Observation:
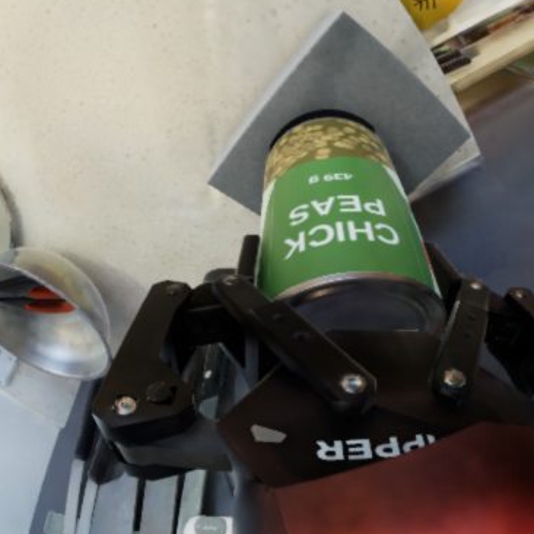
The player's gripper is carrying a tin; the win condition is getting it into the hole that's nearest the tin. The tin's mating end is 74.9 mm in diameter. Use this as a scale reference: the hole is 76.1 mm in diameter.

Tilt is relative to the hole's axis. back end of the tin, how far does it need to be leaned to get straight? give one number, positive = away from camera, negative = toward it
-7°
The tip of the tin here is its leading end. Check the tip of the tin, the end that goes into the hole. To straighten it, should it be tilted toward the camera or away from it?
Away from it
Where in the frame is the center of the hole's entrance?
(328, 168)
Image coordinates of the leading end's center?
(328, 173)
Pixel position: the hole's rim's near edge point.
(316, 110)
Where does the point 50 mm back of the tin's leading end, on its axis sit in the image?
(337, 230)
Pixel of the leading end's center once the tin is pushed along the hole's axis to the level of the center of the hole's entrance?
(327, 168)
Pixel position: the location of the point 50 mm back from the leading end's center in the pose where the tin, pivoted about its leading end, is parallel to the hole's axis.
(336, 220)
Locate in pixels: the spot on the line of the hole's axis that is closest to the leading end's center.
(329, 173)
